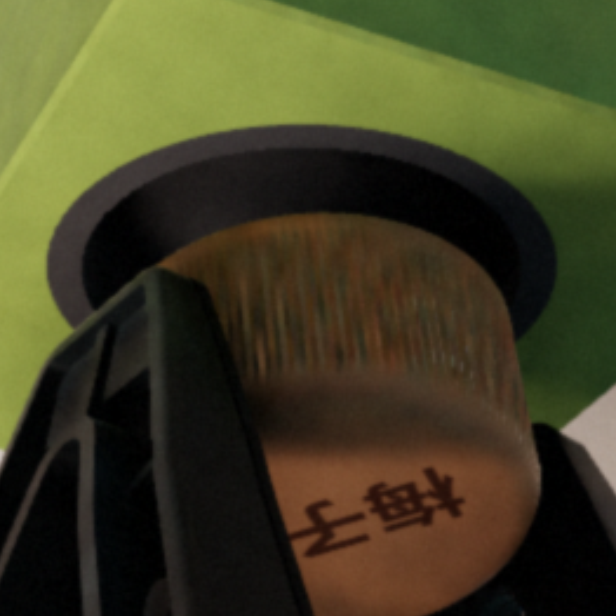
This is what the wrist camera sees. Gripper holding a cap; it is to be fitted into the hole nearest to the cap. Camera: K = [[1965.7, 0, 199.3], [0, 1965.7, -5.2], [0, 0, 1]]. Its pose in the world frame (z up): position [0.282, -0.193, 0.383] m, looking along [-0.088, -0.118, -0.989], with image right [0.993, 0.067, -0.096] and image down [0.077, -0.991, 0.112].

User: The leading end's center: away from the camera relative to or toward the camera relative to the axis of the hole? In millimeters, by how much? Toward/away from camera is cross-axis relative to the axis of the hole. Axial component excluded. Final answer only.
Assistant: away, 0.6 mm

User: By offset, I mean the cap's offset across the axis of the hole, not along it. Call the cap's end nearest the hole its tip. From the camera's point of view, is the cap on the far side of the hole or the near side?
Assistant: The far side

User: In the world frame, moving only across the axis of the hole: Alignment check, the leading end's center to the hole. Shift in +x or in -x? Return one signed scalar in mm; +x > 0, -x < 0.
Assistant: -0.4

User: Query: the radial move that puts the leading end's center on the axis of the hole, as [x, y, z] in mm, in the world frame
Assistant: [-0.4, 0.4, 0.4]

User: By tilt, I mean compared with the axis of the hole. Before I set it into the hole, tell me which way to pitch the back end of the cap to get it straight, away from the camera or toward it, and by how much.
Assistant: Away from the camera by 8°

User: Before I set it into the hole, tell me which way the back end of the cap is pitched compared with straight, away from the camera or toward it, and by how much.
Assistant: Toward the camera by 8°

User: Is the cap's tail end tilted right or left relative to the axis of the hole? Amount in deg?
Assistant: right, 4 deg

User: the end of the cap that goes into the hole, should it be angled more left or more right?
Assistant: right
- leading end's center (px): (306, 352)
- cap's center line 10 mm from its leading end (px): (319, 465)
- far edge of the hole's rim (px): (301, 391)
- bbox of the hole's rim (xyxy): [82, 147, 521, 390]
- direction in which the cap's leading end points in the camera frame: [-0.05, -0.65, 0.76]
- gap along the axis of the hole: 5.9 mm
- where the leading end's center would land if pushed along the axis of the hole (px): (305, 283)
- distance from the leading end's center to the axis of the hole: 0.7 mm
